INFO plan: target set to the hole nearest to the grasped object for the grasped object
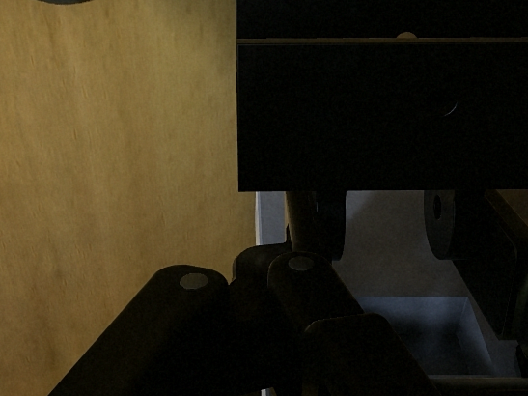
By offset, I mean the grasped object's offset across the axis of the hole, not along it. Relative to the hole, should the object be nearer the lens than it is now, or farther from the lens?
Nearer
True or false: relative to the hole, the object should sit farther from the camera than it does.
False
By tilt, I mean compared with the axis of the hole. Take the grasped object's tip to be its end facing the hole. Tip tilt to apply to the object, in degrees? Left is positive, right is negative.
+3°
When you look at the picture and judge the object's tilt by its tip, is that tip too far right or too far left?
The tip is too far right.
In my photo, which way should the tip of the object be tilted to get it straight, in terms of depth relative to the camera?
Away from the camera
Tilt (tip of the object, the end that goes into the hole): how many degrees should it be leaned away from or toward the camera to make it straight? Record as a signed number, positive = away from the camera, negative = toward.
5°
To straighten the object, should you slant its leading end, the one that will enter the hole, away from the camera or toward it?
away
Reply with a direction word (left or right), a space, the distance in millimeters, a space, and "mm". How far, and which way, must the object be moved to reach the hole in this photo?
right 10.0 mm
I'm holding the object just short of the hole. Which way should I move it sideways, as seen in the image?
Right.
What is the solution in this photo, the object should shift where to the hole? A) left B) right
B
